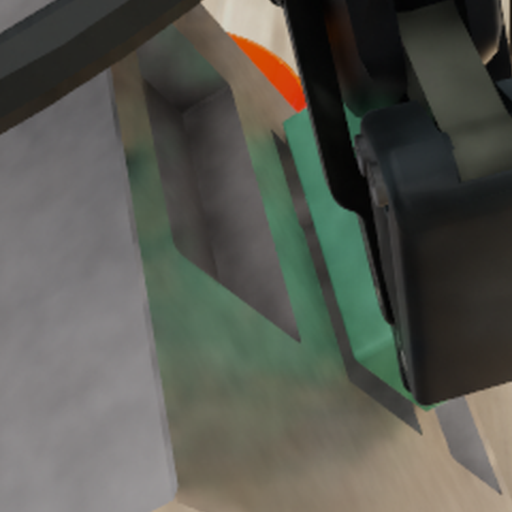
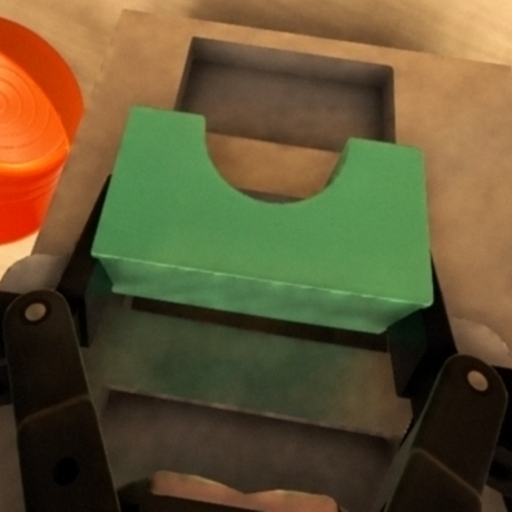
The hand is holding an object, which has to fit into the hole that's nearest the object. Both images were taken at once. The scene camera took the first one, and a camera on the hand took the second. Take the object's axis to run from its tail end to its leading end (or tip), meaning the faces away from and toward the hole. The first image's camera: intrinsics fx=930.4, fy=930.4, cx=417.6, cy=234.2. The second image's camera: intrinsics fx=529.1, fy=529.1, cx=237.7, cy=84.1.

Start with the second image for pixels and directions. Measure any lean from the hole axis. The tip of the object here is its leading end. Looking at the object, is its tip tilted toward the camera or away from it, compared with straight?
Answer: away
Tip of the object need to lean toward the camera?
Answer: Yes
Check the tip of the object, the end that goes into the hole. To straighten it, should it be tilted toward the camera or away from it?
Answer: Toward the camera
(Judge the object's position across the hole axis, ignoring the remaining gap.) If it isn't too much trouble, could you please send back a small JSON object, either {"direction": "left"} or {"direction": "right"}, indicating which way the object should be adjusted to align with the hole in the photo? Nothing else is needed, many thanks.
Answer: {"direction": "right"}
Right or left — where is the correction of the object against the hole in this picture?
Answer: Right
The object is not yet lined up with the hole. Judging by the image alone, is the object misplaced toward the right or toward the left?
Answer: Toward the left
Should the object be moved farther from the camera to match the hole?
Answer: No
